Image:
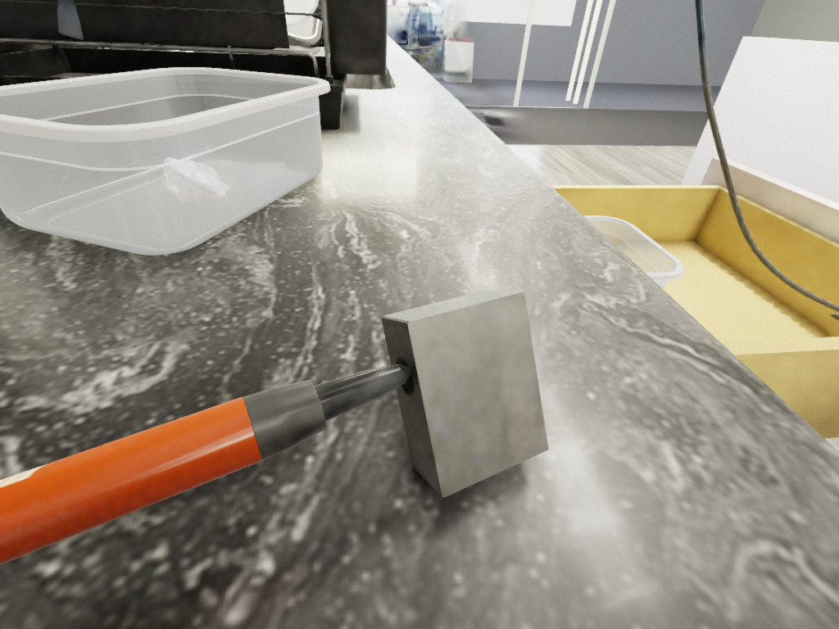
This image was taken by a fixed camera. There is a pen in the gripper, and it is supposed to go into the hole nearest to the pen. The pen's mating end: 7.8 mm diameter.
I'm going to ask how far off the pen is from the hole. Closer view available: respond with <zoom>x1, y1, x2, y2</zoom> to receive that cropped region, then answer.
<zoom>300, 280, 460, 440</zoom>
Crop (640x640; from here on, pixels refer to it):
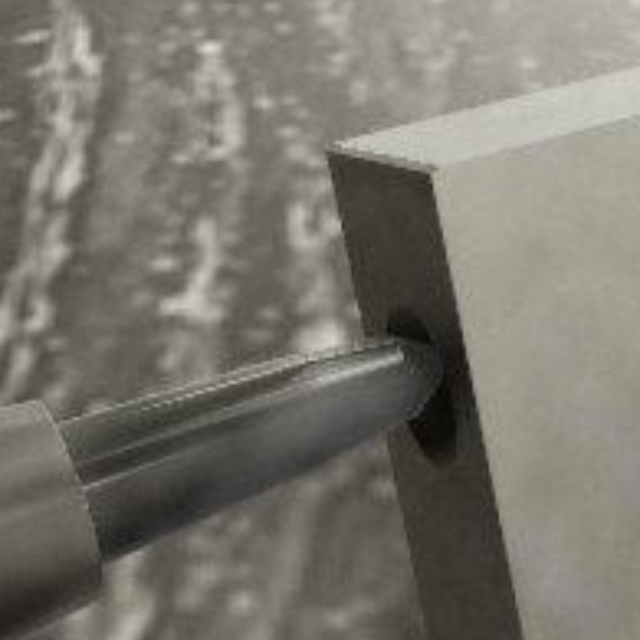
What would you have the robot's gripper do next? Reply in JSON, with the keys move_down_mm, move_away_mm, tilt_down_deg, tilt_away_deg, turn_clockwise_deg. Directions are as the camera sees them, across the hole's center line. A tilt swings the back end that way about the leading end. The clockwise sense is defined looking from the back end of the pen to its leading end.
{"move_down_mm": 1.1, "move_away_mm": 4.7, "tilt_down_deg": -3, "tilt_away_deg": 3, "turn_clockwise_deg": 0}
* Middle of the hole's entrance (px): (420, 386)
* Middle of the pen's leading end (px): (436, 362)
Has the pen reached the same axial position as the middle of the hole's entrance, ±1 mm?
Yes
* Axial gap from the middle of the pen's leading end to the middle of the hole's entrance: 0.1 mm
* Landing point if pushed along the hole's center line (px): (437, 362)
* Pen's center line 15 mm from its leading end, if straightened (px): (198, 437)
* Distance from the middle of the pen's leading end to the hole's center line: 4.8 mm
